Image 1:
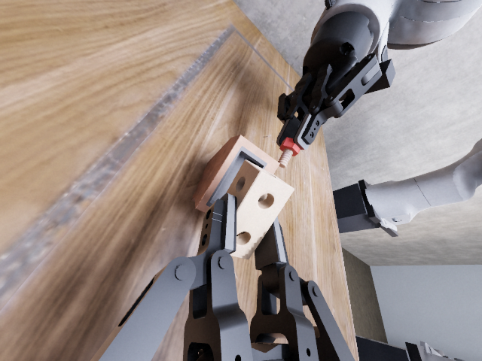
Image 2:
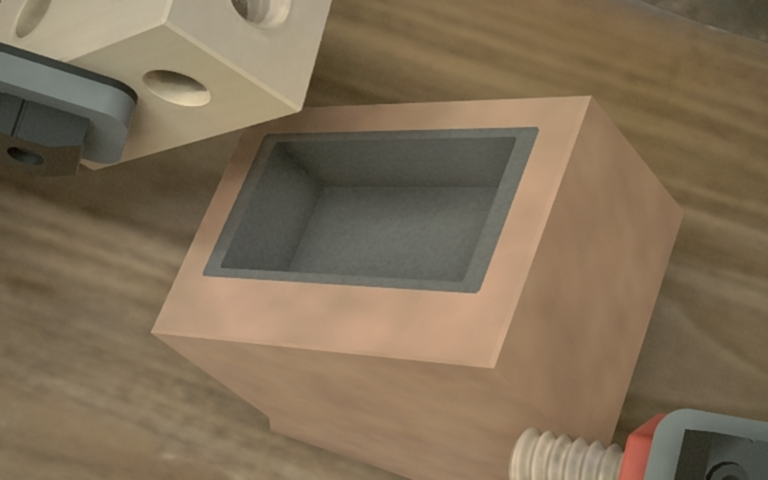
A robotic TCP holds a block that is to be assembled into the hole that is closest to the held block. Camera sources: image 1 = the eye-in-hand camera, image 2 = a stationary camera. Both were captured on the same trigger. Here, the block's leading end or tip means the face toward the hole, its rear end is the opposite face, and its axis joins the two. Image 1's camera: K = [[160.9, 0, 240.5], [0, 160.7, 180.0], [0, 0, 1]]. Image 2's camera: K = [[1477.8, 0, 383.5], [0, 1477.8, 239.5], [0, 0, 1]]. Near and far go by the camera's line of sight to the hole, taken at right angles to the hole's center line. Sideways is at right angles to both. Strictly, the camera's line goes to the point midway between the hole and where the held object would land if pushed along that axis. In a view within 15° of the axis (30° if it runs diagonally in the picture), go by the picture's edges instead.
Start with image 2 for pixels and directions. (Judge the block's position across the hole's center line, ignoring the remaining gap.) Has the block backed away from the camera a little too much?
Yes
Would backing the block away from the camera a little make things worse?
Yes
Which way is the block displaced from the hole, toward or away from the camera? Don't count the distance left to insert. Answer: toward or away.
away
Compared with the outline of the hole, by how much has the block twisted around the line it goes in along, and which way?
Anticlockwise, 5°.
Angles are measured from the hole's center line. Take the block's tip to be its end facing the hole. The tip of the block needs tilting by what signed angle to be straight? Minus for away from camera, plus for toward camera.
-4°
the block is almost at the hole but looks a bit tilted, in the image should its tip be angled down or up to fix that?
its tip should be angled down.
